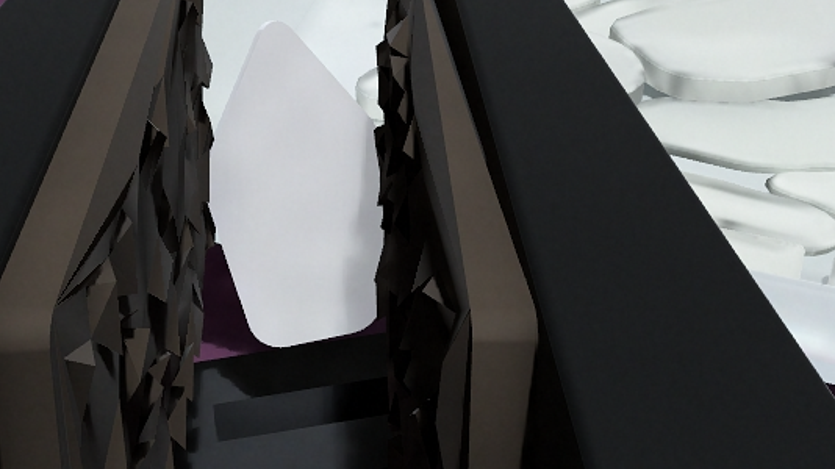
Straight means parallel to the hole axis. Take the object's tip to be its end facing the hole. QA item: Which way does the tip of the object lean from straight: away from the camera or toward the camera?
The tip leans 6° toward the camera.
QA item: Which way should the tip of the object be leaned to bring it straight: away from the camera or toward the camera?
The tip should be leaned 6° away from the camera.
